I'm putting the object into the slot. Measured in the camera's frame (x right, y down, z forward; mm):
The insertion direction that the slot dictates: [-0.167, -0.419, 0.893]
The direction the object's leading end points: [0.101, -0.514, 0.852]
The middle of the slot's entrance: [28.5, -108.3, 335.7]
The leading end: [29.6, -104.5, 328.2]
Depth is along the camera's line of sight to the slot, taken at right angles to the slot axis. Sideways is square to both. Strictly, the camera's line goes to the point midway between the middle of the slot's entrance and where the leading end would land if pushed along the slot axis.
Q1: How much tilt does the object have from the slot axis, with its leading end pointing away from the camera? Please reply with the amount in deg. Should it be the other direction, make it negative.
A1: 11
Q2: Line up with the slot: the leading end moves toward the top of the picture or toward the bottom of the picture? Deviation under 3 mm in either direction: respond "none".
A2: none
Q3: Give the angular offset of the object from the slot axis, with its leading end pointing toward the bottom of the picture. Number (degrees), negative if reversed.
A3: -12
